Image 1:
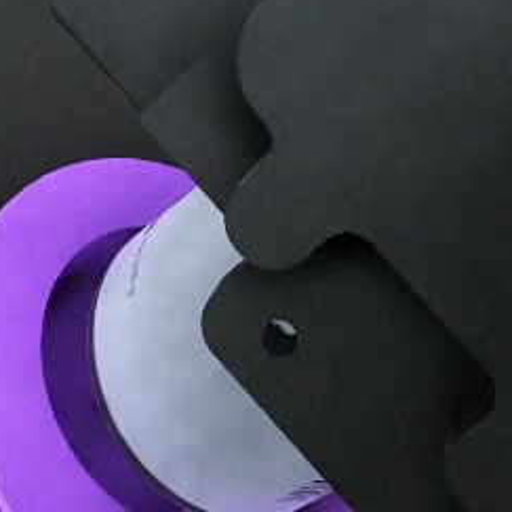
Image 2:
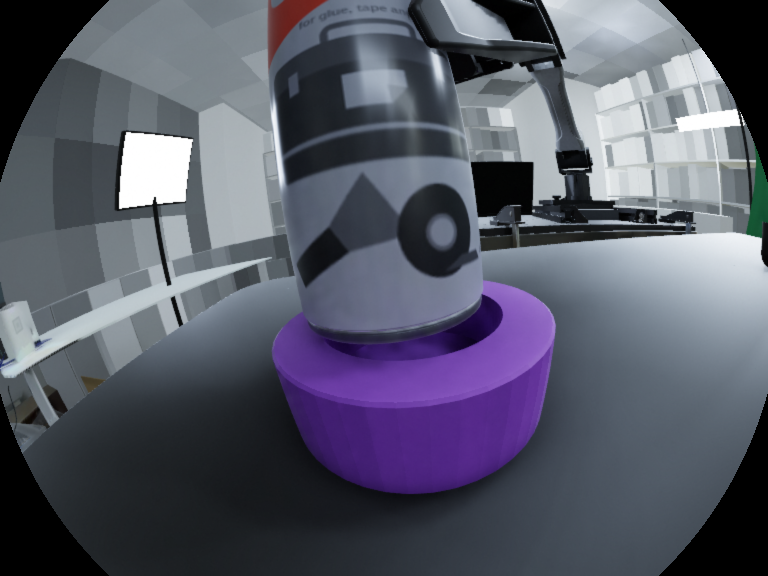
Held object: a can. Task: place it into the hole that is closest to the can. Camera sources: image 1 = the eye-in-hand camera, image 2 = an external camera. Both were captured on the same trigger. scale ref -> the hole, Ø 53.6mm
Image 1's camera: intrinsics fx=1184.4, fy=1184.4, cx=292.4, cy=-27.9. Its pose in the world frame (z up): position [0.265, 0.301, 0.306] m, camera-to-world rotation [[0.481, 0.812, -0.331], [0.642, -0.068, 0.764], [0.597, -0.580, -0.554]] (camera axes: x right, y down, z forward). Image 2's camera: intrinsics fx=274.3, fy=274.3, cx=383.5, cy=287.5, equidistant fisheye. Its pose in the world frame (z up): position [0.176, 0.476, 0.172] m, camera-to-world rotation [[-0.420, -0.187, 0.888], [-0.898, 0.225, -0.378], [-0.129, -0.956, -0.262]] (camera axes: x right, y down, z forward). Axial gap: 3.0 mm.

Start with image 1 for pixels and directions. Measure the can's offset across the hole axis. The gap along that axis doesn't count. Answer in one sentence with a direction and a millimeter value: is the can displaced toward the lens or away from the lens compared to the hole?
It is displaced 3.6 mm away from the lens.

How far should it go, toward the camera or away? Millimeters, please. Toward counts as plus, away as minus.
+3.6 mm

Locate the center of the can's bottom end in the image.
[214, 368]

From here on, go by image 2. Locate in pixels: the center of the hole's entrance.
[411, 313]

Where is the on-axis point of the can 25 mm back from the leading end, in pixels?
[381, 220]

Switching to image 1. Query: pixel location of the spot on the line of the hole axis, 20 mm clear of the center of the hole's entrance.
[248, 320]

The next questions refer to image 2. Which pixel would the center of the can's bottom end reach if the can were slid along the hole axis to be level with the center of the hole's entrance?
[395, 314]

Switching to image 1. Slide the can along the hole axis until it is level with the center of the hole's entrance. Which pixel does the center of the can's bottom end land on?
[204, 374]

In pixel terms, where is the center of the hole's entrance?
[181, 368]

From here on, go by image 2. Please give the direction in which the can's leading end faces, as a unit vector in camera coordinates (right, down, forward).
[0.15, 0.96, 0.25]

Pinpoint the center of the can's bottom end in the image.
[394, 305]

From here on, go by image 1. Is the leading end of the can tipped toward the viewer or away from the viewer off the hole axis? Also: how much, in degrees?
1° toward

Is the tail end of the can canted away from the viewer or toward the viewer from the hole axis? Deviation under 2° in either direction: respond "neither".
neither

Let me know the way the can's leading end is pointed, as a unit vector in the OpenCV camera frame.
[-0.61, 0.57, 0.55]

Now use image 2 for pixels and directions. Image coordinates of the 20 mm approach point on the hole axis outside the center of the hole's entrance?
[403, 246]
